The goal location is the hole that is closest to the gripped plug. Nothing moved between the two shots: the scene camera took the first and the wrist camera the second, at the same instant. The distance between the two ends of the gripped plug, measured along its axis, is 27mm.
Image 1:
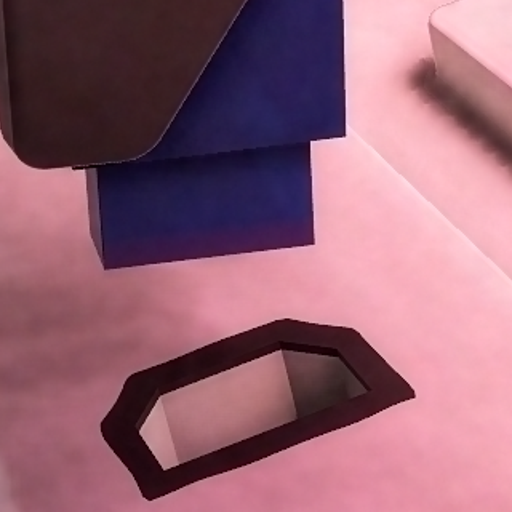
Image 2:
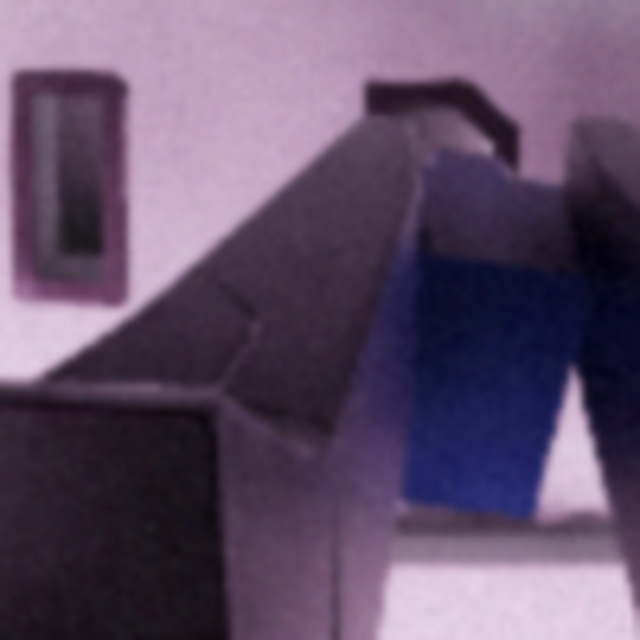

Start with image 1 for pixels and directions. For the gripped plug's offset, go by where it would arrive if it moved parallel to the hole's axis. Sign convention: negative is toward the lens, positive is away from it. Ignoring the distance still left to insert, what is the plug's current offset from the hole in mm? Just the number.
1.6
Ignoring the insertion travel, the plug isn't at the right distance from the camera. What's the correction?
Bring it closer to the camera.
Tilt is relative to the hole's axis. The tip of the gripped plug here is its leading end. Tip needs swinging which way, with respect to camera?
Away from the camera.
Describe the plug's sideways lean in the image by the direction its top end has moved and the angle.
Right, 9.8°
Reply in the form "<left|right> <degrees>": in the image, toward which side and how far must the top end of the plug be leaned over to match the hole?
left 9.8
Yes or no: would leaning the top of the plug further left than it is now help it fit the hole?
yes
